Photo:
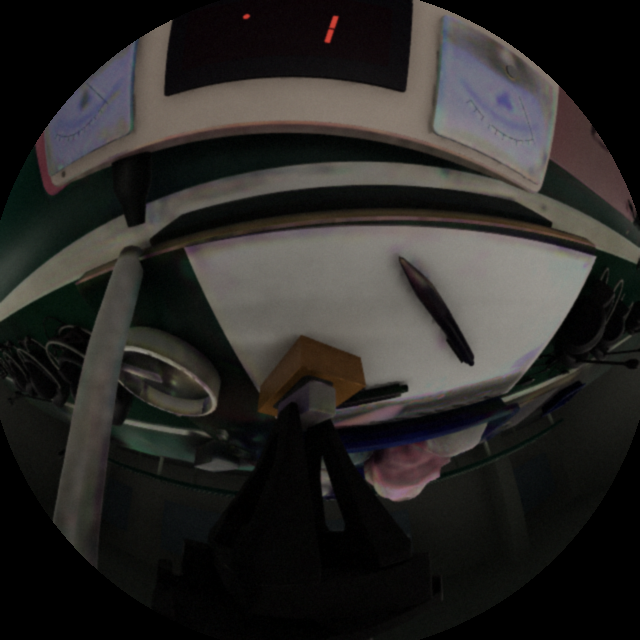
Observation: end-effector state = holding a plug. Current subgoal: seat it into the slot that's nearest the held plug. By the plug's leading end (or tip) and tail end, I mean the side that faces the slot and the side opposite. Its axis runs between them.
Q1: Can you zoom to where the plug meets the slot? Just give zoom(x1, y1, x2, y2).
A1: zoom(240, 300, 400, 460)
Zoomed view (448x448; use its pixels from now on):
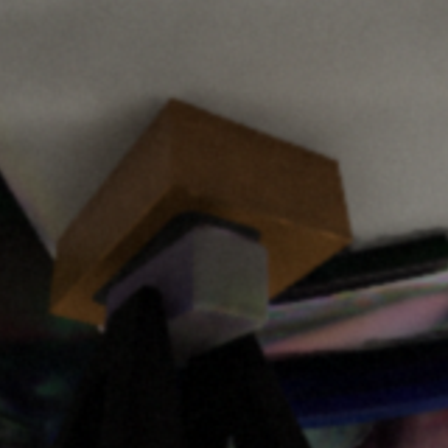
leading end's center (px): (181, 264)
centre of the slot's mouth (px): (169, 271)
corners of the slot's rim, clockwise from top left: (100, 296), (180, 219), (250, 239), (160, 311)
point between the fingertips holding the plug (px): (177, 312)
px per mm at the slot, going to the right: 4.6
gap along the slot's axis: 8 mm
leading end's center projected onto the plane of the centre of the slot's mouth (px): (180, 227)
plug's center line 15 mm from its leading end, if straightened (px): (181, 338)

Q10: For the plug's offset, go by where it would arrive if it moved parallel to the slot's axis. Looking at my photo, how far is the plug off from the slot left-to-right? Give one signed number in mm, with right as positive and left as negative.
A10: +2 mm

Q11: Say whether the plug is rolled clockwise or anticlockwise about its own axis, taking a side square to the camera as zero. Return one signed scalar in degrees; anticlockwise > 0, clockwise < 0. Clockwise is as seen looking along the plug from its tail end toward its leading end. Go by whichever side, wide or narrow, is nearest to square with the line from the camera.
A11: -28

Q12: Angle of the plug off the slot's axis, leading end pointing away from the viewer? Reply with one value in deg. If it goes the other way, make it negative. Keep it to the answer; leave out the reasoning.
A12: -5

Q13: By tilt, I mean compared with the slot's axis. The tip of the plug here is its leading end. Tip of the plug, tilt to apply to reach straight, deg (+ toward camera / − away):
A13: -5°

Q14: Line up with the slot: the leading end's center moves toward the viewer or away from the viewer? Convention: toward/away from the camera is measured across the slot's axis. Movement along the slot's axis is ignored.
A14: away

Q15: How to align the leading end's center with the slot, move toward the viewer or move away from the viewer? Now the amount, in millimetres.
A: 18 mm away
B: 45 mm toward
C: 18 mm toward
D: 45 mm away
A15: A

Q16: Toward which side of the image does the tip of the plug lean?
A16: Right

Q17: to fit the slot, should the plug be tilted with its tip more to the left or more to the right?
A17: left

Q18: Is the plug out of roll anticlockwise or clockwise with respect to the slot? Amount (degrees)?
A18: 0°
